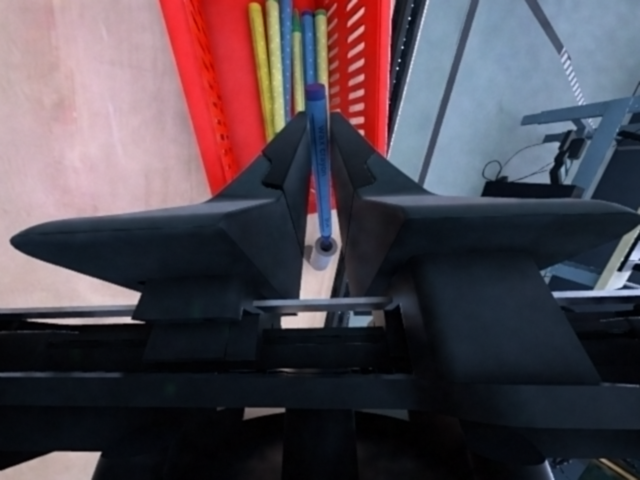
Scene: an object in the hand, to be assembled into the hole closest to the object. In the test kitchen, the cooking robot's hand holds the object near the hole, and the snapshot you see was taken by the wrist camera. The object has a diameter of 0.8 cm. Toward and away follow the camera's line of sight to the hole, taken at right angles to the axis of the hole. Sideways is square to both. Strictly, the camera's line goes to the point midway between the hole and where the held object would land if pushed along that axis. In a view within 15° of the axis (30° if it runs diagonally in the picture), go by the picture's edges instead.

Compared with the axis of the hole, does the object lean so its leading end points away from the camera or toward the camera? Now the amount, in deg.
8.4° toward
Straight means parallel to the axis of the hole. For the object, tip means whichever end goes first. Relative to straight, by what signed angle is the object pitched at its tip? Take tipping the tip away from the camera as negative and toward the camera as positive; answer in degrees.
+8.4°
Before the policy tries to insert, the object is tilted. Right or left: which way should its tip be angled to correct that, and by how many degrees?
Left, 15.3 degrees
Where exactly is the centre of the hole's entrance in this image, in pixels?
[326, 245]
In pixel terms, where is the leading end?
[326, 243]
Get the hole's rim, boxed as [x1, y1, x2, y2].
[319, 239, 332, 252]
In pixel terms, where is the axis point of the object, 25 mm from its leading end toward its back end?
[325, 219]
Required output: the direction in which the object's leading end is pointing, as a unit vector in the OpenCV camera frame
[0.07, 0.59, 0.80]
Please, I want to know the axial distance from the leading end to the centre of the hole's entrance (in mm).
2.8
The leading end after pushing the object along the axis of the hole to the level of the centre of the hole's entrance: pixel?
[326, 245]
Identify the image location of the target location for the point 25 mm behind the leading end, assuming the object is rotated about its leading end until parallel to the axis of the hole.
[333, 227]
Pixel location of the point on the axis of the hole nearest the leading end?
[326, 244]
